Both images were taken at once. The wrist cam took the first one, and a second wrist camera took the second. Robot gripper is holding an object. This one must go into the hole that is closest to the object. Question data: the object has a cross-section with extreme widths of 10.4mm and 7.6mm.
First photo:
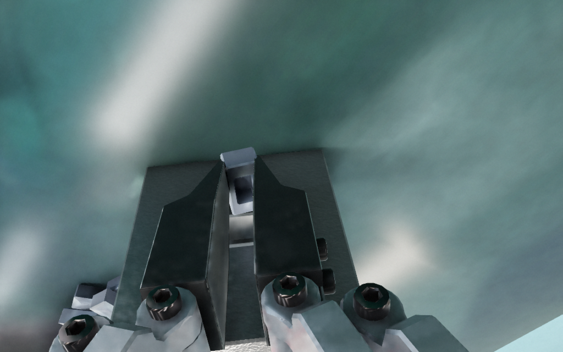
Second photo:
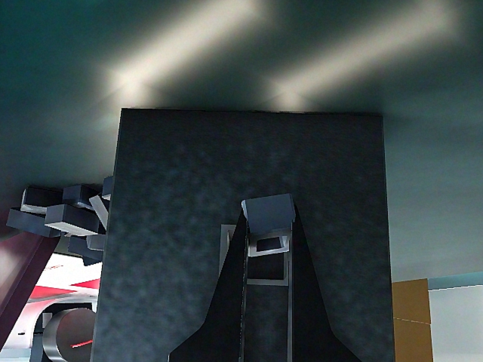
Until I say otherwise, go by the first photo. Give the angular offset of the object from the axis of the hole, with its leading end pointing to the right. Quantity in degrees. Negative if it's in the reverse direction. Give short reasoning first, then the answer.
Leading end at [246, 205]
10 mm back along its center line: [242, 181]
If it were straight, that would be at [242, 182]
The difference has a component of 0.2 px to the right
At about 3.23 px/mm, that's 0.2 / 3.23 = 0.1 mm
Its back end leans asin(0.1 / 10) = 1° that way, so its leading end points to the left
Final answer: -1
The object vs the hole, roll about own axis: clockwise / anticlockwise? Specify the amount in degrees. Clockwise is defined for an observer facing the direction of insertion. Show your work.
Across its leading end, its midline runs from [230, 208] to [261, 201]
Matched to the hole, that would run from [230, 206] to [262, 203]
So it's rolled about 11° anticlockwise
Final answer: 11° anticlockwise
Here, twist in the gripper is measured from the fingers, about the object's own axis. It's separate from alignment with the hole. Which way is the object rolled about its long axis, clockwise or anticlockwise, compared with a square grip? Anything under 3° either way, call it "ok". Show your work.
Across its leading end, its midline runs from [230, 208] to [261, 201]
Square in the fingers, that would run from [230, 206] to [262, 203]
So it's rolled about 11° anticlockwise
Final answer: anticlockwise
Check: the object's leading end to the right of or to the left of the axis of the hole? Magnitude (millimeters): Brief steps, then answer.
Leading end at [246, 205], hole at [243, 229]
Gap along the axis ≈ 9.3 mm
Pushed straight in, it lands at [249, 224]
Its miss has a component of 6.8 px to the right
Scale that way ≈ 2.97 px/mm
Offset = 6.8 / 2.97 = 2.3 mm
Final answer: 2.3 mm right
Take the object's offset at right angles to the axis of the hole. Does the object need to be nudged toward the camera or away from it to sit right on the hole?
Toward it
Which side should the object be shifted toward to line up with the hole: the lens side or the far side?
the lens side
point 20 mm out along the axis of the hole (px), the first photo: [235, 184]
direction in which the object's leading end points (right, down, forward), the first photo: [0.06, 0.77, 0.63]
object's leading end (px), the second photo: [266, 239]
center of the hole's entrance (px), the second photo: [256, 254]
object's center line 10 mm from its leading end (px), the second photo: [268, 227]
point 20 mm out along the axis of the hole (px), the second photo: [258, 234]
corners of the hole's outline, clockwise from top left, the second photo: [227, 229], [286, 231], [286, 280], [225, 277]
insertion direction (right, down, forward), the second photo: [0.01, 0.34, 0.94]
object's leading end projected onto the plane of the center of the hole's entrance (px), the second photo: [265, 247]
